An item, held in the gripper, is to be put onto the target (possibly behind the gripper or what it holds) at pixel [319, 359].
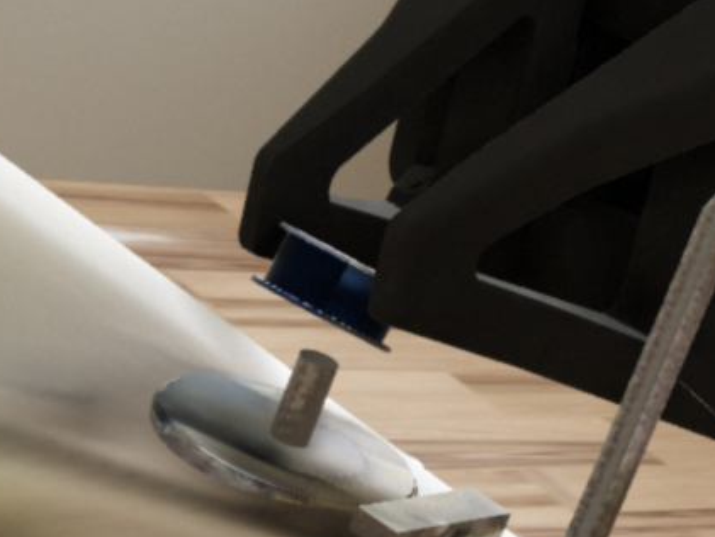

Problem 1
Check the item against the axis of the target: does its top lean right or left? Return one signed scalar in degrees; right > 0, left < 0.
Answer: +7
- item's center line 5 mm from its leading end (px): [337, 283]
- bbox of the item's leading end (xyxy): [250, 279, 389, 353]
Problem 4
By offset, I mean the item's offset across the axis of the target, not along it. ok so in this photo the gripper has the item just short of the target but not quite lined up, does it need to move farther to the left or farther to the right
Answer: farther to the right
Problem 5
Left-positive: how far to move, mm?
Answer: -2.0 mm
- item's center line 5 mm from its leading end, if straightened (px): [332, 283]
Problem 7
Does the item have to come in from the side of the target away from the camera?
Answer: Yes
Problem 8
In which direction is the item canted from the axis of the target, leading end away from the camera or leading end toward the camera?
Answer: toward
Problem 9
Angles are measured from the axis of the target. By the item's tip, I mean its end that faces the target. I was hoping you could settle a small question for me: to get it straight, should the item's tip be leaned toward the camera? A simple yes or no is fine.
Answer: No
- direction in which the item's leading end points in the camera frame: [-0.47, 0.88, 0.02]
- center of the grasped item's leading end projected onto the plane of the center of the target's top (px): [307, 349]
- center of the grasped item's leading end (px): [319, 316]
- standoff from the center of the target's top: 5.0 mm
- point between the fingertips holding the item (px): [318, 236]
